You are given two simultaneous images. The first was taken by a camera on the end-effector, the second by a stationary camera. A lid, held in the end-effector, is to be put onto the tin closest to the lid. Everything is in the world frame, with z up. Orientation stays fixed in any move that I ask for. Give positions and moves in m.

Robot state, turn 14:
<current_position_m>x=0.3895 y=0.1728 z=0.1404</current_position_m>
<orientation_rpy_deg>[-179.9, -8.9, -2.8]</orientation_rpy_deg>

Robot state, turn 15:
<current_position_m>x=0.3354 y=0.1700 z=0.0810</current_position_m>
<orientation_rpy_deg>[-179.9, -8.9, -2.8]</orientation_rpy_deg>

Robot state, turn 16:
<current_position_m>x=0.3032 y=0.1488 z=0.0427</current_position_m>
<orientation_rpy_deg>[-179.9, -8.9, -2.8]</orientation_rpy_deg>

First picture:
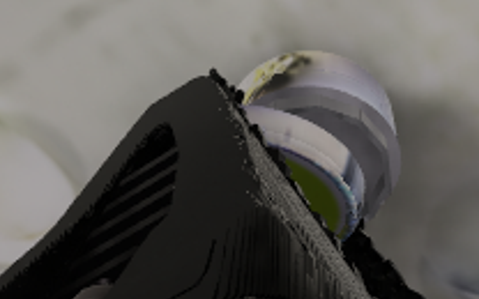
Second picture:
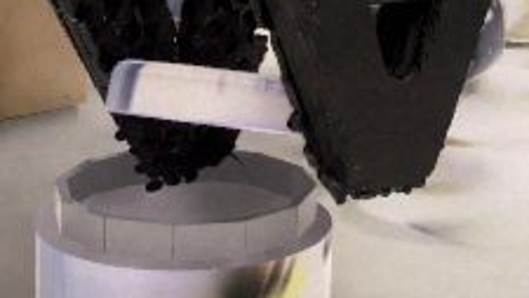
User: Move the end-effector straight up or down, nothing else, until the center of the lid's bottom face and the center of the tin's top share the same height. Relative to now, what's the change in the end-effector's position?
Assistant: x=0.0000 y=0.0000 z=-0.0091
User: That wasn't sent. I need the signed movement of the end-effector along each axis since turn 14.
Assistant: x=-0.0863 y=-0.0240 z=-0.0977
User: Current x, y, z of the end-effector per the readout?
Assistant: x=0.3032 y=0.1488 z=0.0427
